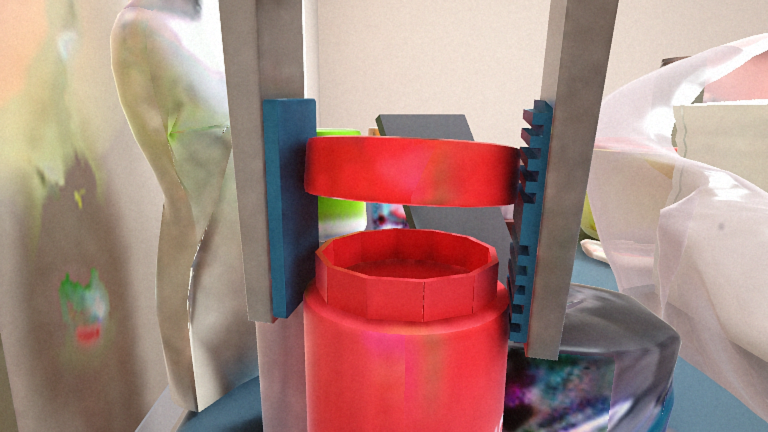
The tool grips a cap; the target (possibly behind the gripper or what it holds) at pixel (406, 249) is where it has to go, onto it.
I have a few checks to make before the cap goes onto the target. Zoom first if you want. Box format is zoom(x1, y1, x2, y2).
zoom(220, 0, 580, 360)
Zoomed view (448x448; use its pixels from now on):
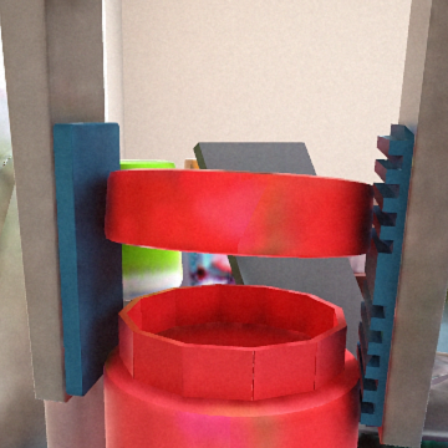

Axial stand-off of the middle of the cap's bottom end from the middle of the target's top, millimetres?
12.0 mm

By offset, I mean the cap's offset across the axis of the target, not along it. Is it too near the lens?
No

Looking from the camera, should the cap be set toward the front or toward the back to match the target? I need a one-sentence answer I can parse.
It should be set toward the front.

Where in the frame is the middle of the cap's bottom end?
[235, 244]

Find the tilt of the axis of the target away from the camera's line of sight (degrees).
73 degrees

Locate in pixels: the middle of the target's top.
[232, 310]

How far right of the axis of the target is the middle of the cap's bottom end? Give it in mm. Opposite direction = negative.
+0.4

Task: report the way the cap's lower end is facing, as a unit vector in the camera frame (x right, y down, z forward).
[-0.05, 0.99, 0.11]

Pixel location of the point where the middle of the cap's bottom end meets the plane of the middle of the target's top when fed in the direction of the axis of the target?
[234, 308]

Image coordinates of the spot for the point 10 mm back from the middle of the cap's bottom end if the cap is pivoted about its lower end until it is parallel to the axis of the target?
[236, 189]

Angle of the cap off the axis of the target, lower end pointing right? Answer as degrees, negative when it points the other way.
-2

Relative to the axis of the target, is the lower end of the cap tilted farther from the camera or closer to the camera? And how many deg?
Closer, 6 degrees

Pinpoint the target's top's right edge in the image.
[345, 313]

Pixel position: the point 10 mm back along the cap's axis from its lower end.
[239, 189]
